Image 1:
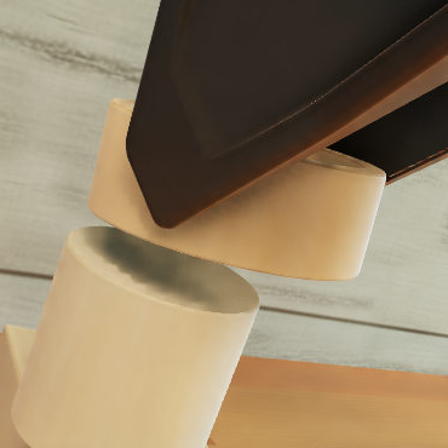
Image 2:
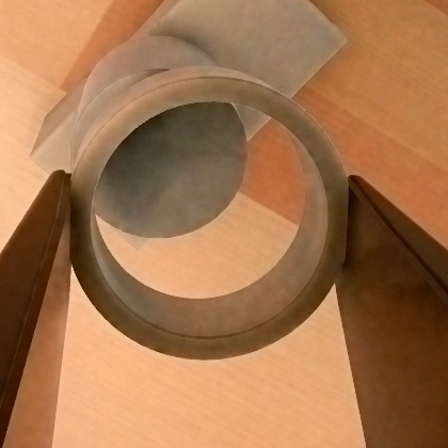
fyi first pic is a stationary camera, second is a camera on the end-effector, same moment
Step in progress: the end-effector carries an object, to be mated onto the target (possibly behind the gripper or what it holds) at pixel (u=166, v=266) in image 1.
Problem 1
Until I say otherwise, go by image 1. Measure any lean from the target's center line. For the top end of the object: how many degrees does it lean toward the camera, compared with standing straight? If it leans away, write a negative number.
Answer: -4.9°

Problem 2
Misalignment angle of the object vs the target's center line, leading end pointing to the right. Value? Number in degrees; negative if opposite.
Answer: 6.1

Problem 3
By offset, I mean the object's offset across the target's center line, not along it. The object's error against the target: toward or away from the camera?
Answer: Away

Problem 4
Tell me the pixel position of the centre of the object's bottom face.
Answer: (225, 237)

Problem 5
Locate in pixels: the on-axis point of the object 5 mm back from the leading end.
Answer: (233, 204)

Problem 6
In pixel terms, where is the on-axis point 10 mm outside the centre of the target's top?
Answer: (189, 202)

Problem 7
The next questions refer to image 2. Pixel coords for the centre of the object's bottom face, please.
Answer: (200, 194)

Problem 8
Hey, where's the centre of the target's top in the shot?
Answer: (159, 155)

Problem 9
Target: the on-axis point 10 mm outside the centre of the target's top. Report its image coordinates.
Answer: (160, 177)

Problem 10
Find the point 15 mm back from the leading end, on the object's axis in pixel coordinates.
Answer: (210, 220)

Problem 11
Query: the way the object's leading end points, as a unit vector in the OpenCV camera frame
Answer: [-0.08, -0.07, 0.99]

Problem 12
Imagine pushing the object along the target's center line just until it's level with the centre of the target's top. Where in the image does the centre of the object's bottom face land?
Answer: (197, 180)

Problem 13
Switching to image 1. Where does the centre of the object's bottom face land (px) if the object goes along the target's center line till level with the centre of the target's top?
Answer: (211, 275)
